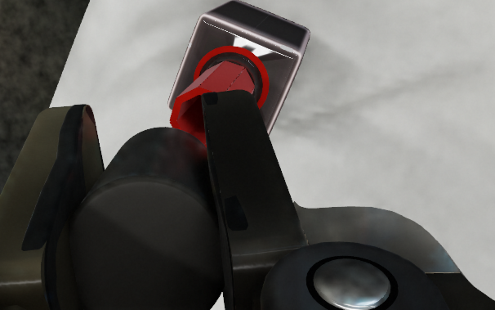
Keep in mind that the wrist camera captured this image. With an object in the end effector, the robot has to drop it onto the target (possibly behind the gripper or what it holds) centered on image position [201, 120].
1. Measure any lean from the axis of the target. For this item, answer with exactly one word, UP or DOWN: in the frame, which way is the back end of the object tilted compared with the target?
UP
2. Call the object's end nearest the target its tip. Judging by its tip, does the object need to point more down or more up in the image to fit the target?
up
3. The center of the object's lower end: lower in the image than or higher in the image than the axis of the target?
lower
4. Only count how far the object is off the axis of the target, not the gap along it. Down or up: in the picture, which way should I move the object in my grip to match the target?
up
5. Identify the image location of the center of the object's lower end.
[163, 180]
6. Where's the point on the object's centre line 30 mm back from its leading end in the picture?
[149, 243]
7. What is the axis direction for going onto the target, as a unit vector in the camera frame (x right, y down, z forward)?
[0.23, -0.26, 0.94]
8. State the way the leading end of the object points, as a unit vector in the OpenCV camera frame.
[0.02, -0.12, 0.99]
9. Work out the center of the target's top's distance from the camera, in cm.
11.5 cm
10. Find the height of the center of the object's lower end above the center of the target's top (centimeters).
2.28 cm
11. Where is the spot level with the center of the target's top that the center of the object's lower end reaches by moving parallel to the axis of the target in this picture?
[194, 136]
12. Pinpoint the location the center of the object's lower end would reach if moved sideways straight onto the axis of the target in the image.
[171, 159]
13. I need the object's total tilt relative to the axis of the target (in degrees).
14.9°
